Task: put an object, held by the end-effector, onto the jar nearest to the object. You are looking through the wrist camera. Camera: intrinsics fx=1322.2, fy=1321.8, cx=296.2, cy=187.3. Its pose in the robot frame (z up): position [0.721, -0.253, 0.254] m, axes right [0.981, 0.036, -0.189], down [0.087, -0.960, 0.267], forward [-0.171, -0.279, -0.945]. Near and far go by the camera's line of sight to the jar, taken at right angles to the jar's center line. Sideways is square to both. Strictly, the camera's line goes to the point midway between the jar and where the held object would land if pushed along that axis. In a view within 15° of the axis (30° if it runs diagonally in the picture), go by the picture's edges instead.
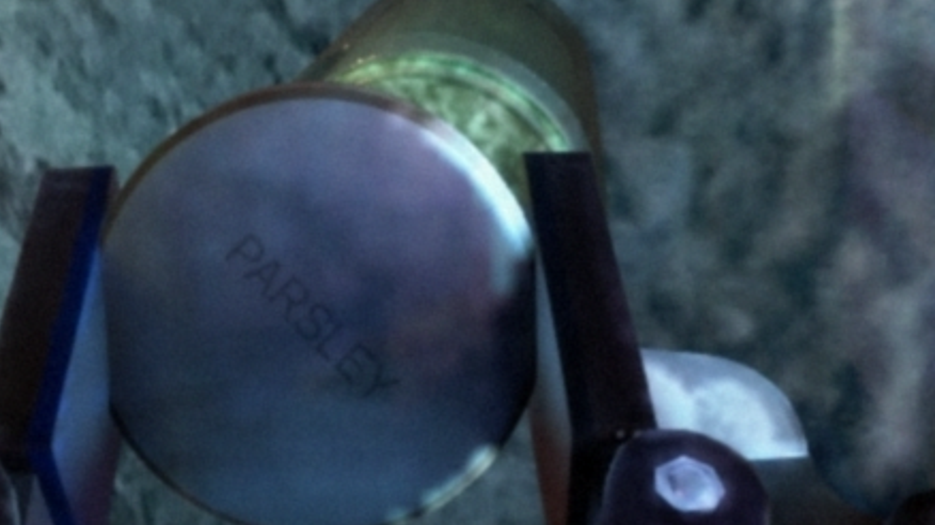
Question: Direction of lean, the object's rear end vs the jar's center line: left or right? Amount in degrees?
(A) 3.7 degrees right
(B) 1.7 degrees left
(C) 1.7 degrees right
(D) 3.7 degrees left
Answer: A
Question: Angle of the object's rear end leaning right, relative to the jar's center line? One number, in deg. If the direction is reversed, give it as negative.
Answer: 3.7
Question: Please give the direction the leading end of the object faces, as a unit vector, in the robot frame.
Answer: [-0.13, -0.17, -0.98]
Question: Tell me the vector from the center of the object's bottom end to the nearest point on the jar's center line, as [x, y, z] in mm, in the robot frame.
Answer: [8.4, 3.2, 0.0]
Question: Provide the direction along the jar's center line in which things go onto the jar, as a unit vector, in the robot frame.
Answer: [0.00, 0.00, -1.00]
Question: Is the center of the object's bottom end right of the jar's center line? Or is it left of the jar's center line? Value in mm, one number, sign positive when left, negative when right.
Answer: 6.8
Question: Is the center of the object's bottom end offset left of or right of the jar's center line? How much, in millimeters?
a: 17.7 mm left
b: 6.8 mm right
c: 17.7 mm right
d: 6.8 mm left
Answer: d
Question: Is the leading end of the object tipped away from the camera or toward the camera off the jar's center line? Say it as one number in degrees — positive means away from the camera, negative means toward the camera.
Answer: 11.7
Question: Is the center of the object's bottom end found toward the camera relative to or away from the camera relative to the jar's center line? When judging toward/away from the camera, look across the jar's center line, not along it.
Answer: away
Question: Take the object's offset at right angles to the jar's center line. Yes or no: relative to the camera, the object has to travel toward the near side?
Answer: Yes
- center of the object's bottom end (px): [318, 293]
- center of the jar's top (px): [412, 234]
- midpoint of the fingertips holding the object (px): [317, 215]
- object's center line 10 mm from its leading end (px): [314, 313]
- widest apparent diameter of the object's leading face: 426 px
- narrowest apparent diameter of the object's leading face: 416 px
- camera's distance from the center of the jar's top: 14.9 cm
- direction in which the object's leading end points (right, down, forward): [0.05, -0.11, 0.99]
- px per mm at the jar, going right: 8.9
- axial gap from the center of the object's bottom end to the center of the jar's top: 13.1 mm
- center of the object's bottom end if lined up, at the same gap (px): [399, 272]
